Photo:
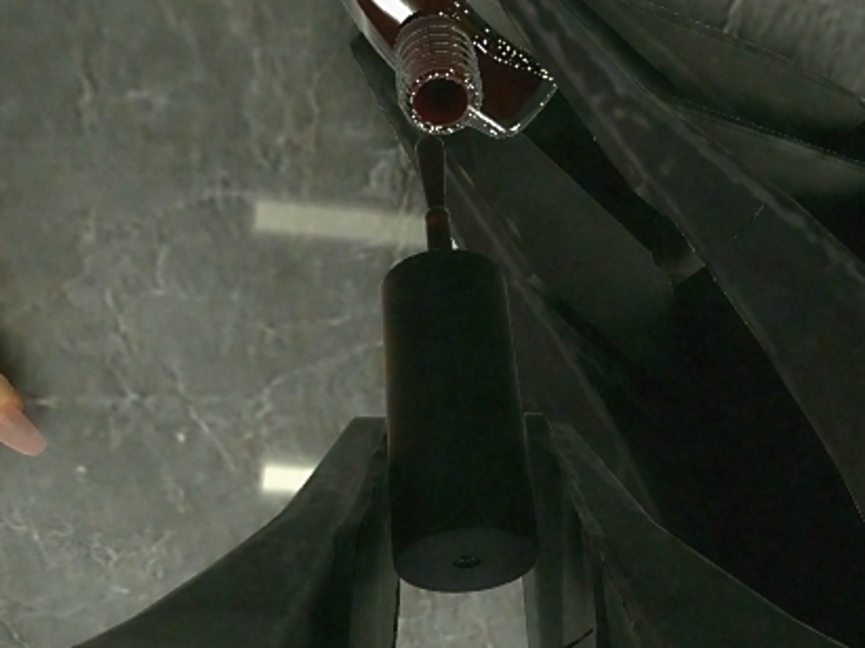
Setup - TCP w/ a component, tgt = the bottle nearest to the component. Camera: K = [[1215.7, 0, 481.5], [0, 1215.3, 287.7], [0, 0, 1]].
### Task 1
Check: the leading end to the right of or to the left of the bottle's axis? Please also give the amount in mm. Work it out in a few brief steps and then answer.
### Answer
Leading end at [429, 142], bottle at [440, 102]
Gap along the axis ≈ 9.3 mm
Pushed straight in, it lands at [427, 104]
Its miss has a component of 13.5 px to the left
Scale that way ≈ 7.22 px/mm
Offset = 13.5 / 7.22 = 1.9 mm
Answer: 1.9 mm left
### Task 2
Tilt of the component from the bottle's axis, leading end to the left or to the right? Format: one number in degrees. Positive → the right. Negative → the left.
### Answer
-1
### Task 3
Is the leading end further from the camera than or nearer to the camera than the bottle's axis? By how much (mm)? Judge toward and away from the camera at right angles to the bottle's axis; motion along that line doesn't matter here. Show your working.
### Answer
Leading end at [429, 142], bottle at [440, 102]
Gap along the axis ≈ 9.3 mm
Pushed straight in, it lands at [427, 104]
Its miss has a component of 1.2 px further from the camera
Scale that way ≈ 6.16 px/mm
Offset = 1.2 / 6.16 = 0.2 mm
Answer: 0.2 mm further
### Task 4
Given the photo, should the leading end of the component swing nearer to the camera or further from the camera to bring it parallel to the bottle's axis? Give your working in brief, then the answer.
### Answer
If it were straight, the component would be seen about 34° from end-on
It's seen about 45° from end-on
Its back end leans 45 - 34 = 11° further from the camera, so its leading end points nearer to the camera
Answer: further
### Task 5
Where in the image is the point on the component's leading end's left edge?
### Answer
[414, 143]
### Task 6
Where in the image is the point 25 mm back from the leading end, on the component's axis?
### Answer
[442, 288]
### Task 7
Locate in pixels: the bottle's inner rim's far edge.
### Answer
[442, 124]
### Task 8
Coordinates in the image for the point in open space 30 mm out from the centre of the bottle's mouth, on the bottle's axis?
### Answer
[450, 237]
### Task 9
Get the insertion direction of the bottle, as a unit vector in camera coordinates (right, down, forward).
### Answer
[-0.06, -0.66, 0.75]
